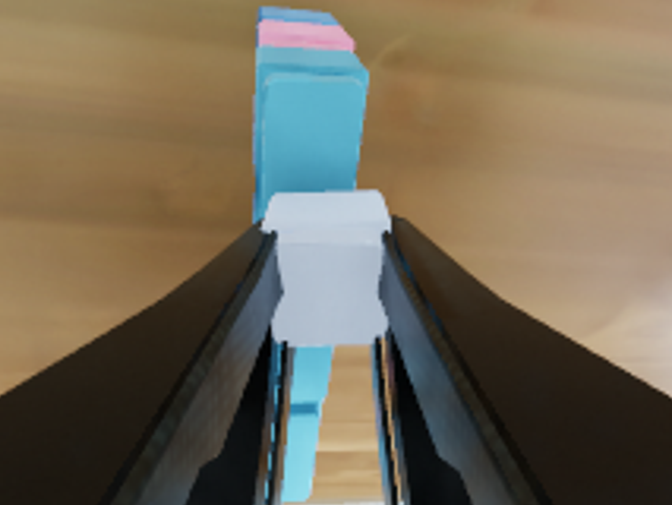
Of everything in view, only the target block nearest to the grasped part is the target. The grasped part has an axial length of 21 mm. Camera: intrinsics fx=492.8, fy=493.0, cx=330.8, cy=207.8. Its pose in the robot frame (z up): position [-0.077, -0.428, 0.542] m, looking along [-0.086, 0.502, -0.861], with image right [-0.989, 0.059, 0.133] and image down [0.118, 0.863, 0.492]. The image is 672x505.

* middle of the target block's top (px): [309, 181]
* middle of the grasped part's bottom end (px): [327, 242]
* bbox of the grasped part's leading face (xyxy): [271, 190, 381, 290]
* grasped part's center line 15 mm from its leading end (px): [327, 279]
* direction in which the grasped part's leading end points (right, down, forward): [-0.01, -0.33, 0.94]
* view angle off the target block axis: 27.0°
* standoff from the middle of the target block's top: 5.0 mm
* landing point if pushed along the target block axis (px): [324, 228]

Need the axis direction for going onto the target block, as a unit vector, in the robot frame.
[0.00, 0.00, -1.00]

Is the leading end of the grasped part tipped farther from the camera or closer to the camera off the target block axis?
farther

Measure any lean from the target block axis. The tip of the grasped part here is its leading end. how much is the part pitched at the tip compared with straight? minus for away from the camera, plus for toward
-11.7°

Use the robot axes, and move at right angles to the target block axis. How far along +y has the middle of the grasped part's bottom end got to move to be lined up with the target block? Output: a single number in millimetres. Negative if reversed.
-10.6

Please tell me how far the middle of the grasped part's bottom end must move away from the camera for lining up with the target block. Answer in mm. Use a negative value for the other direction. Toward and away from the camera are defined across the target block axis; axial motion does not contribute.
-10.8

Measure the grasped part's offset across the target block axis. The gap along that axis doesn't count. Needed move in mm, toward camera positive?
10.8 mm

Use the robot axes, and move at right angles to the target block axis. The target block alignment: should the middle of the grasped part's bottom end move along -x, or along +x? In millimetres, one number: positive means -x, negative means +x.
-2.1

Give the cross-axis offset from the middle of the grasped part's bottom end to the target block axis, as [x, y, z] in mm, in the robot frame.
[2.1, -10.6, 0.0]
